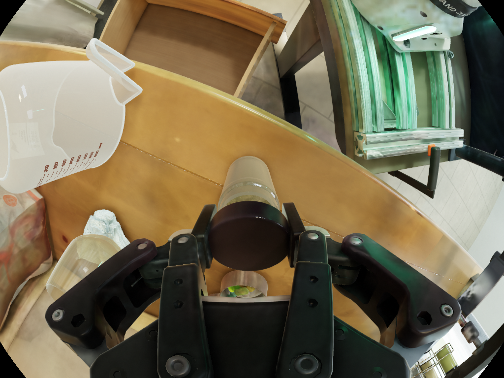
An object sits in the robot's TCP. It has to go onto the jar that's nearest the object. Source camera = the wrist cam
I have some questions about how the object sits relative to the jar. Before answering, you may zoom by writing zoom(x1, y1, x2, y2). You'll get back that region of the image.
zoom(170, 160, 300, 290)
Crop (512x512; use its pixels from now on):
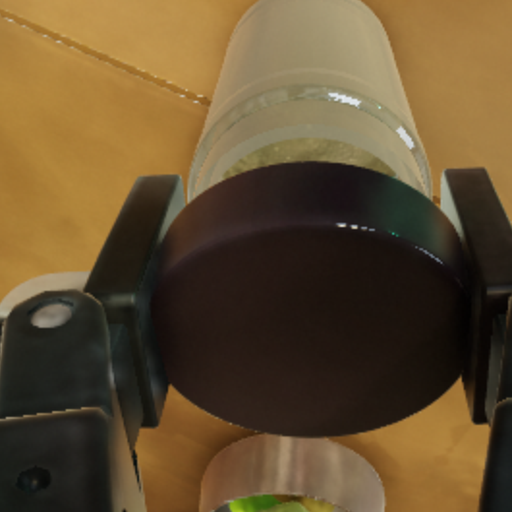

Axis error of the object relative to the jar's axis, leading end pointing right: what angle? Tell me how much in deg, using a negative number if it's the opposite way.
1

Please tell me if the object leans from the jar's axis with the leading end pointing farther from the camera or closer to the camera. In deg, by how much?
Closer, 11°

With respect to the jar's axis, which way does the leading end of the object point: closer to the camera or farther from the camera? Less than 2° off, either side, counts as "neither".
Closer
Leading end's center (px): [312, 284]
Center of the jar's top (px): [310, 238]
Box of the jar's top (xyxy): [188, 126, 431, 334]
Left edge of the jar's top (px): [186, 239]
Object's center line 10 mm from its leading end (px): [311, 337]
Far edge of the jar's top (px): [311, 337]
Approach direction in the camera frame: [-0.02, -0.38, 0.93]
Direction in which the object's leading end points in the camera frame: [-0.01, -0.55, 0.83]
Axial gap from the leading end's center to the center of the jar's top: 1.25 cm
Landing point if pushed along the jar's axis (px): [311, 238]
